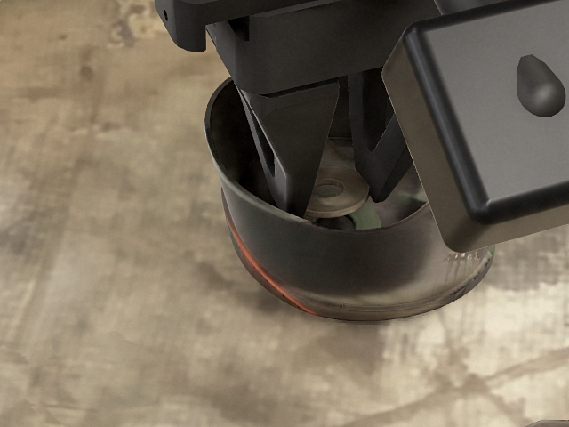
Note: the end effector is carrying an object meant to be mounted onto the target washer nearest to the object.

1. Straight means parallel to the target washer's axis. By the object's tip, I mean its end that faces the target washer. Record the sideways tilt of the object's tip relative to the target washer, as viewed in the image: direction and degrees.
Right, 4°

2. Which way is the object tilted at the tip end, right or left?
Right

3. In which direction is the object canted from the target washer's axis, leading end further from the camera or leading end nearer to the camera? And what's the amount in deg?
nearer, 10 degrees

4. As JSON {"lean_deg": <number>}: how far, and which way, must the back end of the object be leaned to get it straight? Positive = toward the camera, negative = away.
{"lean_deg": 10}
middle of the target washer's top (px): (334, 224)
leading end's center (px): (326, 194)
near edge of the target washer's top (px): (332, 258)
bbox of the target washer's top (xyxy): [287, 192, 381, 258]
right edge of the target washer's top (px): (381, 226)
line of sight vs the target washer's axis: 45 degrees
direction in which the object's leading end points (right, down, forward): [0.06, 0.83, 0.56]
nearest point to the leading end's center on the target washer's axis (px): (335, 186)
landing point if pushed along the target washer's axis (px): (325, 232)
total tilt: 11 degrees
